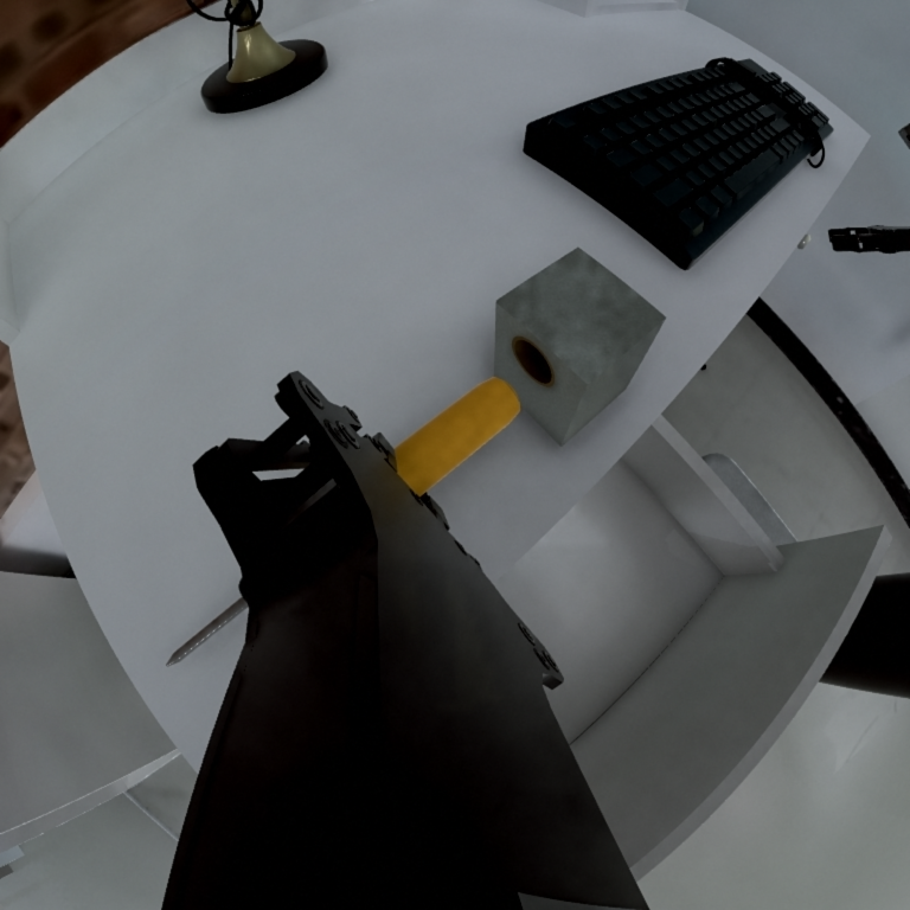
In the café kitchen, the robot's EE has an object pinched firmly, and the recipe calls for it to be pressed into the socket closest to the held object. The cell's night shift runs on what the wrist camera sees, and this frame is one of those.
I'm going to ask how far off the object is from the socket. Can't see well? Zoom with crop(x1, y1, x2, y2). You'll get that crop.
crop(370, 270, 620, 520)
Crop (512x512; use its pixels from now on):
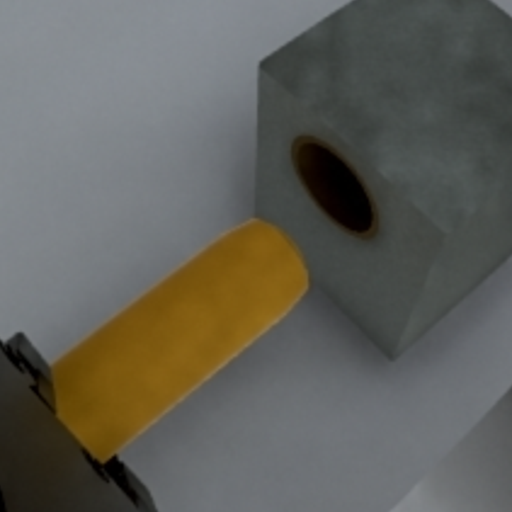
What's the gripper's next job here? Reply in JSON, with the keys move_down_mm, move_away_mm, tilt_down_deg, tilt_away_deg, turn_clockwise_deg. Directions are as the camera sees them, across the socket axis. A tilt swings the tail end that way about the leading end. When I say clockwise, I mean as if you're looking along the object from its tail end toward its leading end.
{"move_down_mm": -3.4, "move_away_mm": -0.3, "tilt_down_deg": 0, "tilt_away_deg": -1, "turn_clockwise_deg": 0}
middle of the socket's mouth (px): (334, 187)
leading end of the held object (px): (286, 248)
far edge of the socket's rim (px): (317, 201)
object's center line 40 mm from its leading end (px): (110, 387)
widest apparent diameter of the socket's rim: 108 px
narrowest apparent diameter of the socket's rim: 45 px
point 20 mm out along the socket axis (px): (253, 250)
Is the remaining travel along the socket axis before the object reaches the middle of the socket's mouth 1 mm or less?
no
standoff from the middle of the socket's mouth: 14.6 mm
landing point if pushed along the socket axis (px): (344, 203)
